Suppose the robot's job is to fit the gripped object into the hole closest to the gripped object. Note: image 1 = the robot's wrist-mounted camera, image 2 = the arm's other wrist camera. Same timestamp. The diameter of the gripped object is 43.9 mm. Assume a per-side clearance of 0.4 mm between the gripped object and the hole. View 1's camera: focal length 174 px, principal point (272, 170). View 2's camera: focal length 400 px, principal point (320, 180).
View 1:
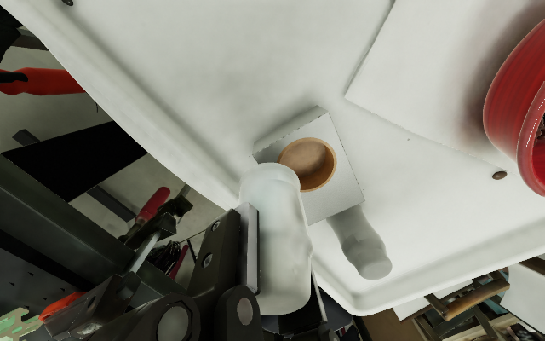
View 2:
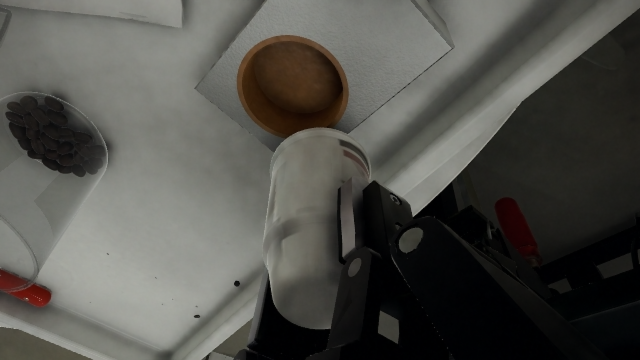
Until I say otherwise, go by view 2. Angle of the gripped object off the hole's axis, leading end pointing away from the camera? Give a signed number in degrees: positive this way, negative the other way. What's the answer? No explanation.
5
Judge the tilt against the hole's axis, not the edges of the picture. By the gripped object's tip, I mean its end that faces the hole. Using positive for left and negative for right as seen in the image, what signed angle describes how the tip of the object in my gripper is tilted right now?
6°
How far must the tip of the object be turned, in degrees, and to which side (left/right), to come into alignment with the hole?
6 degrees, right
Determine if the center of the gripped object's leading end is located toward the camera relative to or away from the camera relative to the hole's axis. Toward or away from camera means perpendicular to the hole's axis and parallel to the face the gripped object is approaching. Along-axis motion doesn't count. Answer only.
Away
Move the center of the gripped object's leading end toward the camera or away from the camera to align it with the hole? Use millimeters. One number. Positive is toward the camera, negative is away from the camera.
23
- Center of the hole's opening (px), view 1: (306, 167)
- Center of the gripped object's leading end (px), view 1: (269, 187)
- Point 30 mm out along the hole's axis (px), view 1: (316, 187)
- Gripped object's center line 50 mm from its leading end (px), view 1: (273, 253)
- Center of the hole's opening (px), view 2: (292, 92)
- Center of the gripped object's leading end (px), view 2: (320, 170)
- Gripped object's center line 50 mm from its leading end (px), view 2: (320, 254)
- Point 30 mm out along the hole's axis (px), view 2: (278, 127)
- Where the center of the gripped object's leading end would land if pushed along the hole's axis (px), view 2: (325, 146)
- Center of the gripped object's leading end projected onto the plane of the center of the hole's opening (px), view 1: (268, 174)
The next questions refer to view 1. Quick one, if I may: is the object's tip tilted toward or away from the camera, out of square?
Toward
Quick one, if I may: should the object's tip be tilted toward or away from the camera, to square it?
Away
